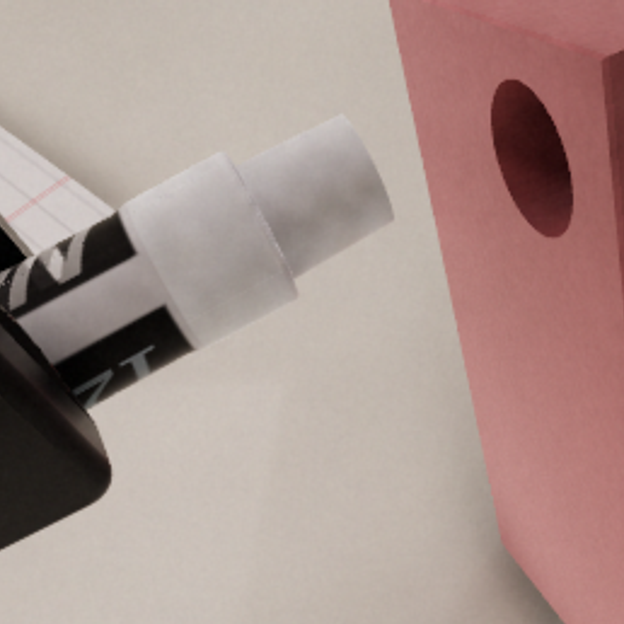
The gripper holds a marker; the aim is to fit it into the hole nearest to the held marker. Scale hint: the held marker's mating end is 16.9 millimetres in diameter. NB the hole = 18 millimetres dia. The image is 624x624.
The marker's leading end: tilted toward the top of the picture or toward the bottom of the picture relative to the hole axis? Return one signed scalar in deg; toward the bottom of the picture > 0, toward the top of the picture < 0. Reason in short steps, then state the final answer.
Leading end at [366, 168]
30 mm back along its center line: [111, 306]
If it were straight, that would be at [93, 276]
The difference has a component of 34.2 px toward the bottom of the picture
At about 10.0 px/mm, that's 34.2 / 10.0 = 3.4 mm
Its back end leans asin(3.4 / 30) = 7° that way, so its leading end points toward the top of the picture
Answer: -7
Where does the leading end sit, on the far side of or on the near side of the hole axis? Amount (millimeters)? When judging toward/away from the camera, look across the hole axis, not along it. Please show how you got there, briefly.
Leading end at [366, 168], hole at [529, 160]
Gap along the axis ≈ 19.0 mm
Pushed straight in, it lands at [532, 103]
Its miss has a component of 20.0 px to the near side
Scale that way ≈ 3.92 px/mm
Offset = 20.0 / 3.92 = 5.1 mm
Answer: Near side, 5.1 mm
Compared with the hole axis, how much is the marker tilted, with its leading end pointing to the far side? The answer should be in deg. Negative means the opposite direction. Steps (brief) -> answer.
If it were straight, the marker would be seen about 75° from end-on
It's seen about 81° from end-on
Its back end leans 81 - 75 = 6° to the far side, so its leading end points to the near side
Answer: -6
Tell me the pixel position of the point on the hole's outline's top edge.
[503, 80]
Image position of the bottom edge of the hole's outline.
[555, 238]
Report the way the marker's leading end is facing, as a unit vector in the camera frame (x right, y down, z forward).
[0.88, -0.47, -0.04]
